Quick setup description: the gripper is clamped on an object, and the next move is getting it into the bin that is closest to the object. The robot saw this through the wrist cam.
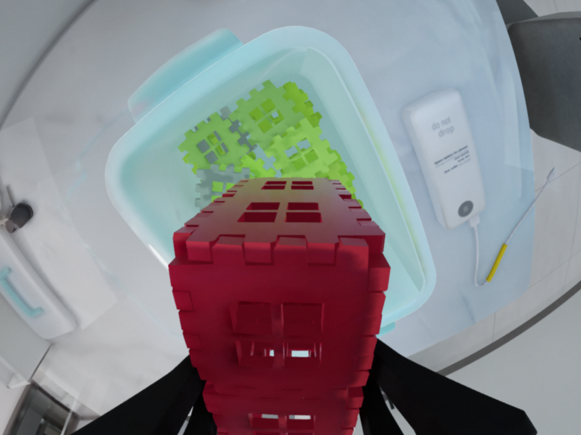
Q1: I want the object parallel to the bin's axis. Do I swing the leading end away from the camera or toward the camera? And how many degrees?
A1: toward, 10°

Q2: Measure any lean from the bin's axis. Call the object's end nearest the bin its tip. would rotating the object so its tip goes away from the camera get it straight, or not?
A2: no
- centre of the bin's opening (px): (287, 245)
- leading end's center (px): (290, 258)
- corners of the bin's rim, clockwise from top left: (102, 174), (314, 27), (431, 296), (274, 363)
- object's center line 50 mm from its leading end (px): (287, 304)
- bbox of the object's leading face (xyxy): [244, 177, 337, 323]
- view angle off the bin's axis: 32°
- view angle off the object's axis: 25°
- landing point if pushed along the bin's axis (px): (289, 245)
